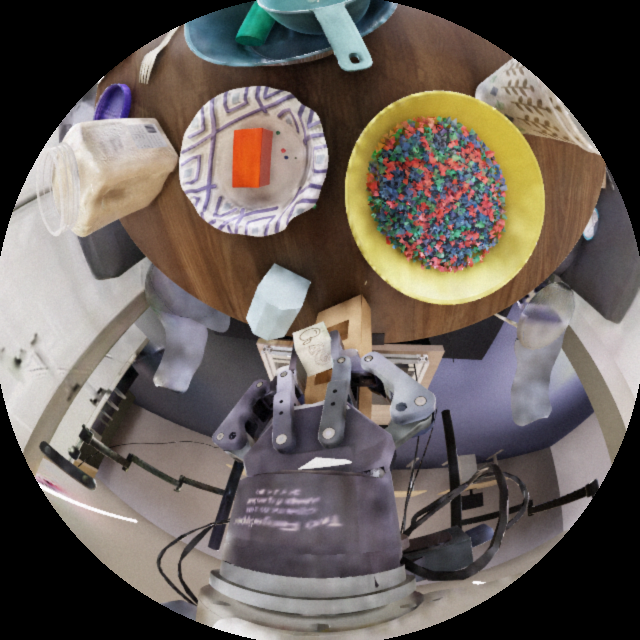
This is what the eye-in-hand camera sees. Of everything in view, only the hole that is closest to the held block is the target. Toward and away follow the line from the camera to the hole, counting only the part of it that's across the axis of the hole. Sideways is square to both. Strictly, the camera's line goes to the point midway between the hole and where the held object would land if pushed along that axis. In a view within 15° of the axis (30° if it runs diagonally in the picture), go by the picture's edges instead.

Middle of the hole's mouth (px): (330, 368)
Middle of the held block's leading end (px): (321, 361)
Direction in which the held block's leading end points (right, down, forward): [0.32, 0.83, 0.46]
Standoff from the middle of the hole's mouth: 11.7 mm
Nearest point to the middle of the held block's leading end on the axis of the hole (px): (323, 360)
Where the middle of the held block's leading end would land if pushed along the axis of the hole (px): (328, 368)
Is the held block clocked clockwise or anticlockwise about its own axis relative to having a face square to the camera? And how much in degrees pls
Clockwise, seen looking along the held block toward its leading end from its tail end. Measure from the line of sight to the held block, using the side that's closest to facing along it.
Clockwise, 3.8°
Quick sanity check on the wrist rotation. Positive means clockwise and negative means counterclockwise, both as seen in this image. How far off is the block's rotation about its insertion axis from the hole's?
-22.9°
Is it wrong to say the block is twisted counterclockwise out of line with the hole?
No
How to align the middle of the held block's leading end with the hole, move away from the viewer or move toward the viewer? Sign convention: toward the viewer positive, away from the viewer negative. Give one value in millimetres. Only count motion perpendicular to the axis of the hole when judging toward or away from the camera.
1.9
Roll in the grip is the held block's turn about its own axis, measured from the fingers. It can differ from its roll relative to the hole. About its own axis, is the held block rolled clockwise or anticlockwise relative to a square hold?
Anticlockwise
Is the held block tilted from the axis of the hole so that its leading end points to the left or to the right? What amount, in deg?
Left, 14.6°
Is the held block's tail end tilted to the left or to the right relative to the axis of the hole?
Right
